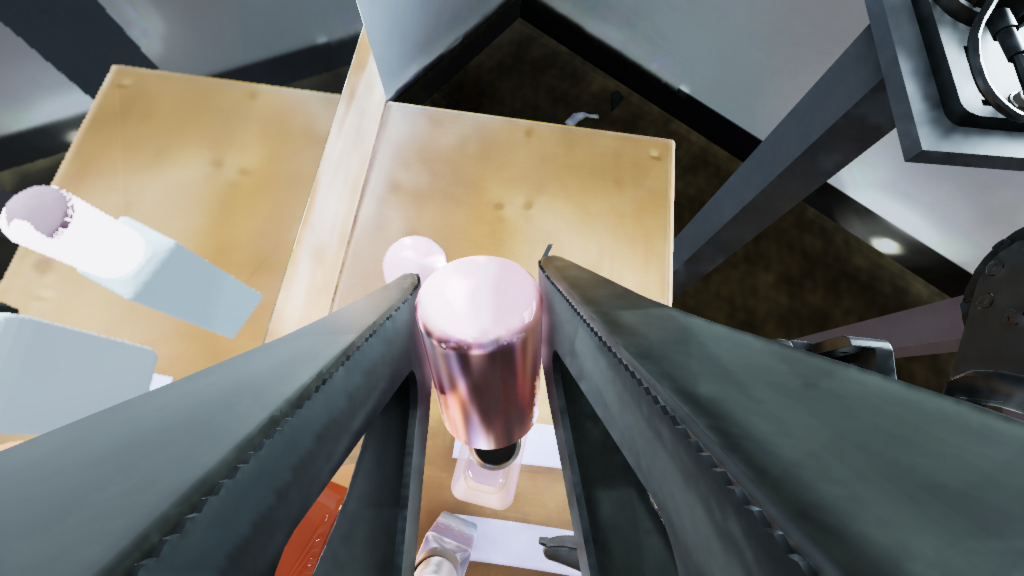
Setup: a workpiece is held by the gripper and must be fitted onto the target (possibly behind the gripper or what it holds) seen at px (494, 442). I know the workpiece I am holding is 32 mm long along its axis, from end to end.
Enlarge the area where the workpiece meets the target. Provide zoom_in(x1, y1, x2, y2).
zoom_in(320, 240, 620, 540)
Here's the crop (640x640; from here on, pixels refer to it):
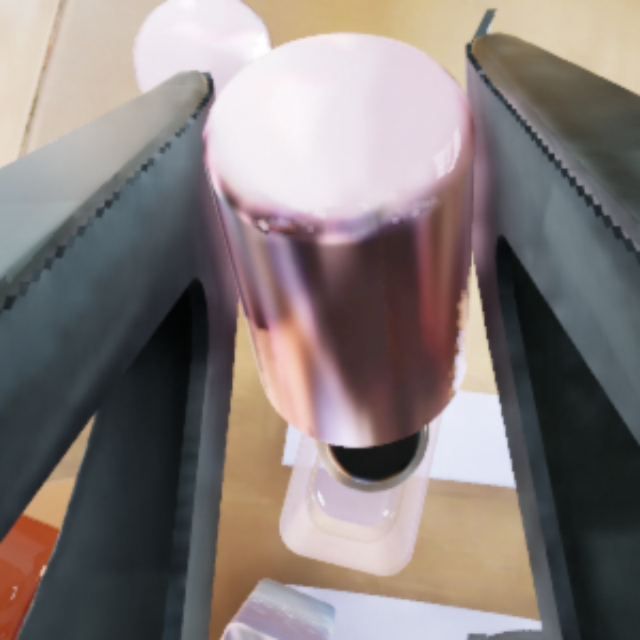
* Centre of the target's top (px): (372, 432)
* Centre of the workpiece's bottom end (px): (363, 349)
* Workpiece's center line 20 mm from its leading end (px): (347, 209)
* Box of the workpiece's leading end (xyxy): [258, 263, 468, 449]
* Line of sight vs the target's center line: 0 degrees
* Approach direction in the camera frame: [-0.04, 0.32, 0.95]

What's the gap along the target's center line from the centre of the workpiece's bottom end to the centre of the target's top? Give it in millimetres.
Hard to tell from nearly end-on: about 23 to 36 mm. A look from the side would help.
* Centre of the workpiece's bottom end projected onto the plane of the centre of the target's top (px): (363, 369)

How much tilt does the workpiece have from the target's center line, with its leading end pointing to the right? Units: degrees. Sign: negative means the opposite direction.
4

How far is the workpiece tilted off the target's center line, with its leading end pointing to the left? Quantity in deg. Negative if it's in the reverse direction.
-4

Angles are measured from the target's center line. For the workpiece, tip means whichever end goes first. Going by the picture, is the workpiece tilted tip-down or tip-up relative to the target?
tip-down

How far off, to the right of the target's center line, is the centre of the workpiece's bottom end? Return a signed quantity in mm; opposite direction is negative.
-1.2

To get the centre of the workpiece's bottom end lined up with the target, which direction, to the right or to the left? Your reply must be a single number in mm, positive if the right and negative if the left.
1.2

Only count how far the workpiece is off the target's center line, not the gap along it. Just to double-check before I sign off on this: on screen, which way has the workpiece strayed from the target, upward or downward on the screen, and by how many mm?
Upward, 7.2 mm
